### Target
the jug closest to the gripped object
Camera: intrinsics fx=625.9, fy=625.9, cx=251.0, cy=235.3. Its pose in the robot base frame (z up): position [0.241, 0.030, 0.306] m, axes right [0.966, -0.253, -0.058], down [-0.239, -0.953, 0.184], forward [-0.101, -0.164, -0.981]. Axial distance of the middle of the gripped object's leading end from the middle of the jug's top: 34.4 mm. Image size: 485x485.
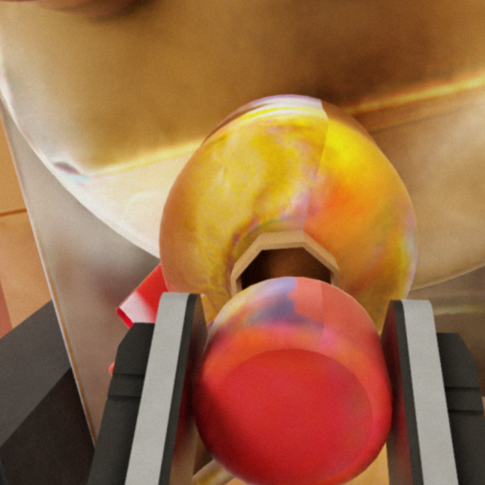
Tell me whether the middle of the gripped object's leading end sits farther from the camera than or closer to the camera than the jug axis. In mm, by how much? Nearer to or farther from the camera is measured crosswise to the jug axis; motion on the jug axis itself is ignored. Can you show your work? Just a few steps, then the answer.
Leading end at [293, 354], jug at [286, 296]
Gap along the axis ≈ 34.4 mm
Pushed straight on, it lands at [292, 305]
Its miss has a component of 8.9 px farther from the camera
Scale that way ≈ 3.71 px/mm
Offset = 8.9 / 3.71 = 2.4 mm
=> Farther, 2.4 mm
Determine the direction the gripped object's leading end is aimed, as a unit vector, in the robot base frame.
[0.05, 0.14, -0.99]
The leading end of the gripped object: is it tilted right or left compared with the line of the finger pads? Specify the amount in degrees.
0 degrees
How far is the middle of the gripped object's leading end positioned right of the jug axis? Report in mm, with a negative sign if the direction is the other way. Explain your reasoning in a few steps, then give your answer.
Leading end at [293, 354], jug at [286, 296]
Gap along the axis ≈ 34.4 mm
Pushed straight on, it lands at [292, 305]
Its miss has a component of 5.7 px right
Scale that way ≈ 3.86 px/mm
Offset = 5.7 / 3.86 = 1.5 mm
=> 1.5
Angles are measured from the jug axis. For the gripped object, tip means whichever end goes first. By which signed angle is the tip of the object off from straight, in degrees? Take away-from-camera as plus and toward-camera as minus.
-9°
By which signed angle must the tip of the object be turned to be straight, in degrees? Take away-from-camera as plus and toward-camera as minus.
+9°
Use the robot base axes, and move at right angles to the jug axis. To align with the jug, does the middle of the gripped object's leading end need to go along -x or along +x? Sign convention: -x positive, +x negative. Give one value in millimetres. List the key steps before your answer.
Move right ≈ -1.5 mm, along [0.97, -0.24, 0.00]
Move farther from the camera ≈ -2.4 mm, along [-0.24, -0.97, 0.00]
x: -1.5 × 0.97 + -2.4 × -0.24 = -0.9 mm
=> 0.9
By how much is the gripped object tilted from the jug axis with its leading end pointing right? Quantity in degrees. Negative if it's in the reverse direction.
1
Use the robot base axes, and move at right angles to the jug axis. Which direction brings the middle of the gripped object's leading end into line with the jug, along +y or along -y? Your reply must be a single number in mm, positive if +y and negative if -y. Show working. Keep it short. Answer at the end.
Move right ≈ -1.5 mm, along [0.97, -0.24, 0.00]
Move farther from the camera ≈ -2.4 mm, along [-0.24, -0.97, 0.00]
y: -1.5 × -0.24 + -2.4 × -0.97 = 2.7 mm
=> 2.7
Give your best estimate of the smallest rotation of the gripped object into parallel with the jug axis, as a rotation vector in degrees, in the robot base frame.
[-8, 3, 0]
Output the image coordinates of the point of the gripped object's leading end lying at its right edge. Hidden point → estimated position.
[381, 355]
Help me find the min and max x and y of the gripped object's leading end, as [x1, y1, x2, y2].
[207, 274, 381, 427]
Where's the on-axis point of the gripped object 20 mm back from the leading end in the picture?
[292, 412]
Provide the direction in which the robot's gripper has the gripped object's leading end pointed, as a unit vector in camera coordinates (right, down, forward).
[0.07, -0.33, 0.94]
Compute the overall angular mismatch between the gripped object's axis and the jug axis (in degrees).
9 degrees
